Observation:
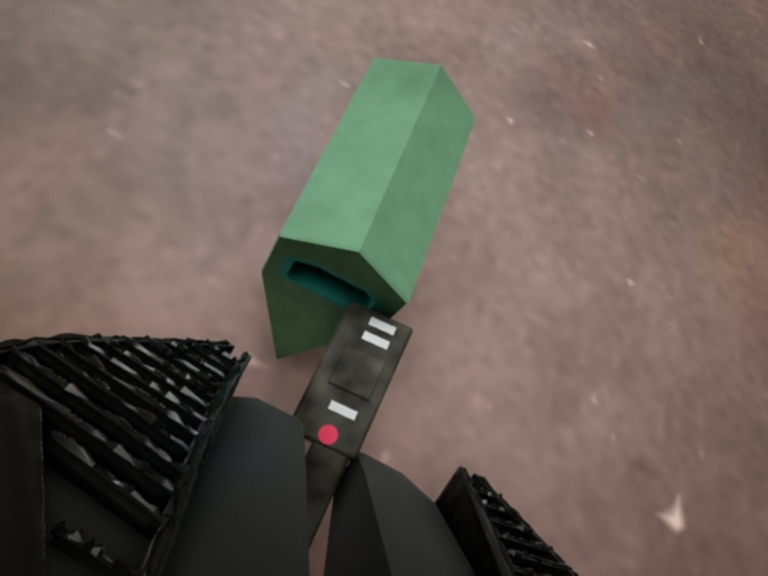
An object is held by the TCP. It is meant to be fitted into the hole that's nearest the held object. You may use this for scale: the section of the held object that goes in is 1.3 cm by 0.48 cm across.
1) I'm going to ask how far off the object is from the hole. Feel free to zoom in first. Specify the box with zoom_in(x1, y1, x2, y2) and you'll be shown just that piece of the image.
zoom_in(270, 210, 570, 510)
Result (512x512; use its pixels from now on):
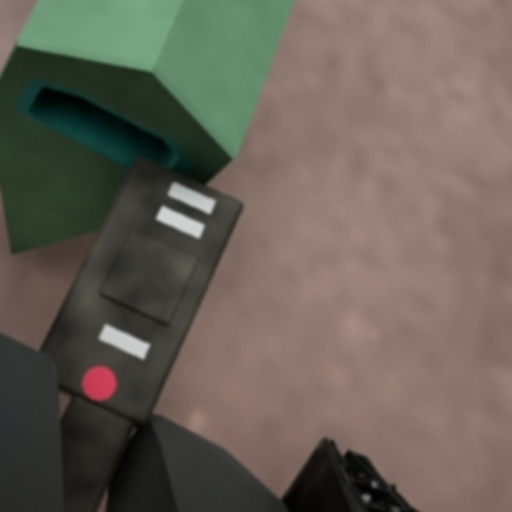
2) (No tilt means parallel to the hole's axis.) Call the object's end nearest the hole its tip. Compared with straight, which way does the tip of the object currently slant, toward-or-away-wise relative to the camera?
Toward the camera
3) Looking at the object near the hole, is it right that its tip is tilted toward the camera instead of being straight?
Yes
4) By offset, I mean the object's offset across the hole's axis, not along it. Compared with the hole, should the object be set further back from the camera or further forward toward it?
Further forward
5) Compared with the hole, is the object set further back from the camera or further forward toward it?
Further back
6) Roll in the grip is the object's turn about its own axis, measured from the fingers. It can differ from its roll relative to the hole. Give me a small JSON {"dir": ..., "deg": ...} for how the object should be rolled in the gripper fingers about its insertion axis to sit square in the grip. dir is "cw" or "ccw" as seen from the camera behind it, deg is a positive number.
{"dir": "cw", "deg": 15}
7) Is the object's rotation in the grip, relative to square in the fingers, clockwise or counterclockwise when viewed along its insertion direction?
Counterclockwise
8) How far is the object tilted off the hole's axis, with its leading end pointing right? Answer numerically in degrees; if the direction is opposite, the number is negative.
3
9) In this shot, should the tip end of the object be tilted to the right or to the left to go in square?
It should be tilted to the left.
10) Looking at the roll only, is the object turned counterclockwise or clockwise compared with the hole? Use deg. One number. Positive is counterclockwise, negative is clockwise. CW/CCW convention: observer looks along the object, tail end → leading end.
14
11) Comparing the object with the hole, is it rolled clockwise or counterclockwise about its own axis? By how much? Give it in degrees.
counterclockwise, 14 degrees
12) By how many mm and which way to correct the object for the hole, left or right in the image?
11 mm left
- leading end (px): (189, 183)
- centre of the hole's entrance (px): (105, 132)
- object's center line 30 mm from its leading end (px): (68, 440)
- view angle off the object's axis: 70 degrees
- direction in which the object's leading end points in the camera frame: [0.40, -0.83, 0.38]
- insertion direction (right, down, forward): [0.31, -0.79, 0.52]
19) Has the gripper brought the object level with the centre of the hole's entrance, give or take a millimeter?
yes
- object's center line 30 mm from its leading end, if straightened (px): (90, 440)
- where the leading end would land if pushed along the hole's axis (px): (191, 177)
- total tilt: 10 degrees
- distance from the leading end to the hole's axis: 11 mm
